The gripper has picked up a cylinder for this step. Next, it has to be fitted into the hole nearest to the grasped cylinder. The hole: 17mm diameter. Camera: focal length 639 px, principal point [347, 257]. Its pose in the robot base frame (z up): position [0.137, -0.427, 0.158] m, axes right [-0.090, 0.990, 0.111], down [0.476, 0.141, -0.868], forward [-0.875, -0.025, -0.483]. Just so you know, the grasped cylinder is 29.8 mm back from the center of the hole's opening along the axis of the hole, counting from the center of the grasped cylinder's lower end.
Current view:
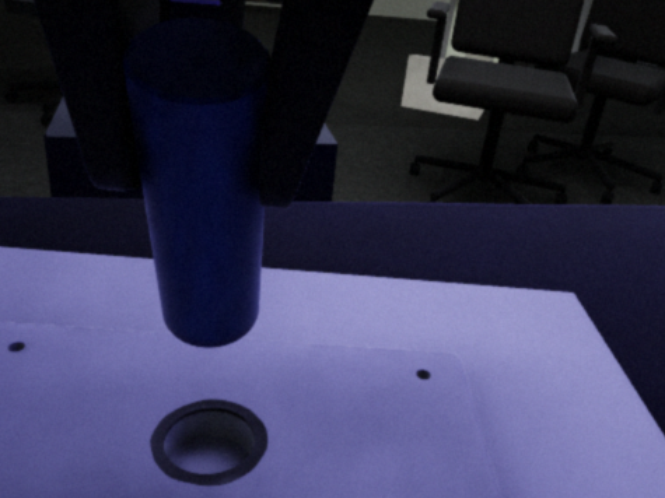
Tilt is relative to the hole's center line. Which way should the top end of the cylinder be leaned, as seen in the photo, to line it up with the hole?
Right
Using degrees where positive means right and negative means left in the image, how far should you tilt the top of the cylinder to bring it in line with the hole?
2°
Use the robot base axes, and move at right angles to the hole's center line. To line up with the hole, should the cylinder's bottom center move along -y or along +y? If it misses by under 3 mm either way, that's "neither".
neither
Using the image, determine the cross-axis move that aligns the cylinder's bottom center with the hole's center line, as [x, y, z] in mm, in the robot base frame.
[0.5, 0.1, 0.0]
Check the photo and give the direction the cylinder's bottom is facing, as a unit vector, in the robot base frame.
[-0.36, -0.06, -0.93]
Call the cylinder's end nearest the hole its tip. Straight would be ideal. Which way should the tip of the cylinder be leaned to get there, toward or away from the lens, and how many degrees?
Toward the lens, 22°
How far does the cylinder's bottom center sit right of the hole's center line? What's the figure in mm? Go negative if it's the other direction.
0.0
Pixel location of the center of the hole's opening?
[209, 438]
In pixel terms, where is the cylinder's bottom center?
[211, 308]
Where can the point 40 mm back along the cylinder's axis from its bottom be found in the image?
[201, 122]
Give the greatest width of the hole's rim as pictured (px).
92 px
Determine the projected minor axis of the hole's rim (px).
66 px
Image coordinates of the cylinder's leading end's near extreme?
[211, 349]
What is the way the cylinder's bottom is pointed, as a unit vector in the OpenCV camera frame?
[-0.13, 0.63, 0.77]
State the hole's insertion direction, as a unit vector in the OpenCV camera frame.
[-0.11, 0.87, 0.48]
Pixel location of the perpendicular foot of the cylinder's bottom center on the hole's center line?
[211, 310]
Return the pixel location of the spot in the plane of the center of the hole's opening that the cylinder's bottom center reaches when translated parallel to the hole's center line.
[210, 436]
